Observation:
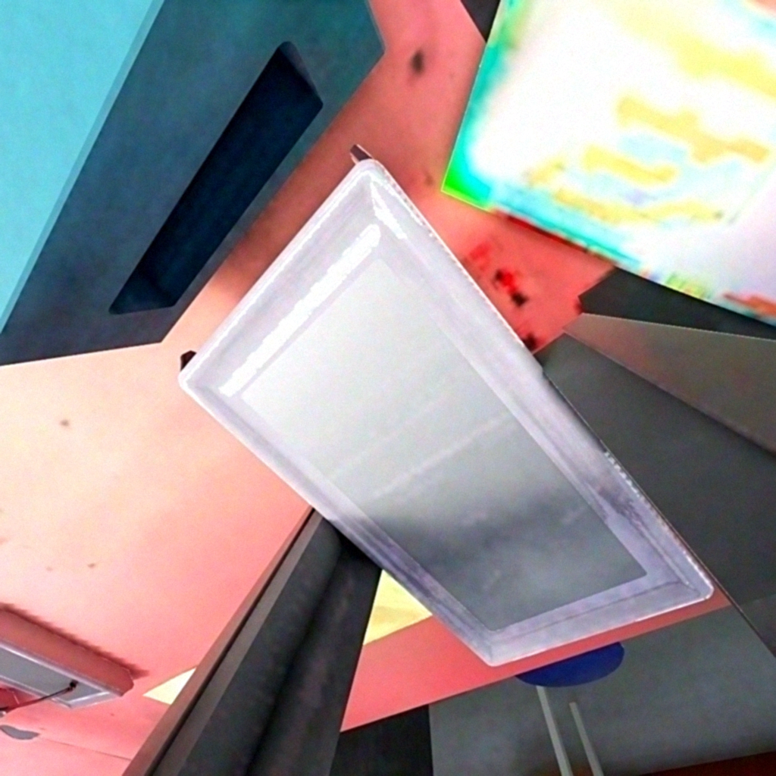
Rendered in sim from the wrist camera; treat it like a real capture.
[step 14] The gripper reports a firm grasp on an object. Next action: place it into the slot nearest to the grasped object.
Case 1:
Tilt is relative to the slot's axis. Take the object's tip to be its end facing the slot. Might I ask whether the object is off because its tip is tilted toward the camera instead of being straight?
Yes
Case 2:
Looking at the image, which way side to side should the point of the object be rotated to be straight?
Right
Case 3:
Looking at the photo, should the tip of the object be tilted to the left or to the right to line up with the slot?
To the right.
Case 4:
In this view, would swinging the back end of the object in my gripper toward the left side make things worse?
No
